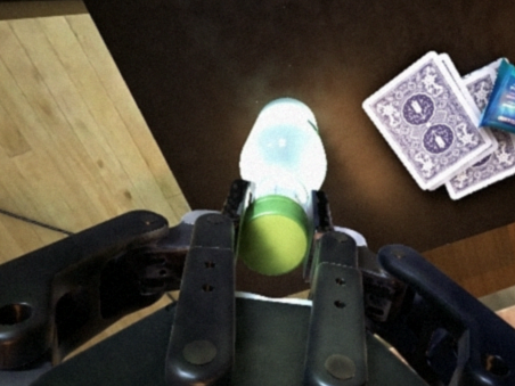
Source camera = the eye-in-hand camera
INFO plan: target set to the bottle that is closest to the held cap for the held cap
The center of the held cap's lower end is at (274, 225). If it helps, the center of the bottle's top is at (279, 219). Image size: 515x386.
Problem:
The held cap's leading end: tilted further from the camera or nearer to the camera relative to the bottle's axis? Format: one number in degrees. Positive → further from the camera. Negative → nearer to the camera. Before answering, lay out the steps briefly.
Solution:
If it were straight, the held cap would be seen about 27° from end-on
It's seen about 27° from end-on
Its back end leans 27 - 27 = 0°
So: 0
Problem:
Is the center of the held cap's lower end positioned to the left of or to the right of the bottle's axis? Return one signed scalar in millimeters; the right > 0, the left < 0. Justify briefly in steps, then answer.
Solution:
Leading end at (274, 225), bottle at (279, 219)
Gap along the axis ≈ 2.8 mm
Pushed straight on, it lands at (275, 222)
Its miss has a component of 3.8 px to the left
Scale that way ≈ 2.44 px/mm
Offset = 3.8 / 2.44 = 1.6 mm
So: -1.6
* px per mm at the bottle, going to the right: 2.4
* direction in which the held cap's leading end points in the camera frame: [-0.05, -0.35, 0.93]
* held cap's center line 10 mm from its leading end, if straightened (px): (273, 237)
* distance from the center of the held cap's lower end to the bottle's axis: 2.3 mm
